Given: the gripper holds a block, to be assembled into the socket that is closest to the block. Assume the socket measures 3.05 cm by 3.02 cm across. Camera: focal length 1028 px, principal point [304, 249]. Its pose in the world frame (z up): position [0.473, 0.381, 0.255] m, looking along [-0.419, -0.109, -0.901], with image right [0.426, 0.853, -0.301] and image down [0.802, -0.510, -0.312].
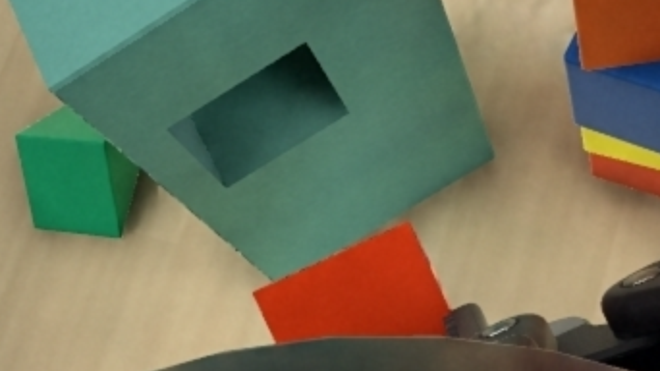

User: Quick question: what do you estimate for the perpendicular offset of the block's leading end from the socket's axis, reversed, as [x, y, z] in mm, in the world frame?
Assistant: [0.0, 0.2, -0.2]
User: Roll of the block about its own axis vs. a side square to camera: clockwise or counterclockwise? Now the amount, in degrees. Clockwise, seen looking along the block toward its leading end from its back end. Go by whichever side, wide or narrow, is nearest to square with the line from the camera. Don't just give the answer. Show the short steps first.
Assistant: Across its leading end, its midline runs from [276, 315] to [423, 248]
Square to the camera, that would run from [274, 312] to [424, 251]
So it's rolled about 6° counterclockwise
Answer: counterclockwise, 6 deg
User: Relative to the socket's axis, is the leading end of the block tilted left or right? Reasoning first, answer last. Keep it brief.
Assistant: Leading end at [349, 282]
10 mm back along its center line: [369, 330]
If it were straight, that would be at [374, 328]
The difference has a component of 5.9 px left
At about 5.65 px/mm, that's 5.9 / 5.65 = 1.0 mm
Its back end leans asin(1.0 / 10) = 6° that way, so its leading end points right
Answer: right
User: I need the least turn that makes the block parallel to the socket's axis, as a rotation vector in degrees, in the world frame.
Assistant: [0, 0, 6]
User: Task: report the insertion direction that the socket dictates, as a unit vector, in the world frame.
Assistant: [-1.00, 0.00, 0.00]
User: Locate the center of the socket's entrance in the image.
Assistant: [263, 120]
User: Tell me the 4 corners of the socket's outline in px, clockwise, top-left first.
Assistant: [165, 129], [306, 41], [349, 113], [226, 188]
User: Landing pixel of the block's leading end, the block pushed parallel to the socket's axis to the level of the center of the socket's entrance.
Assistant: [261, 120]
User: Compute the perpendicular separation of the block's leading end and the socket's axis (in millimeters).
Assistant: 0.3 mm
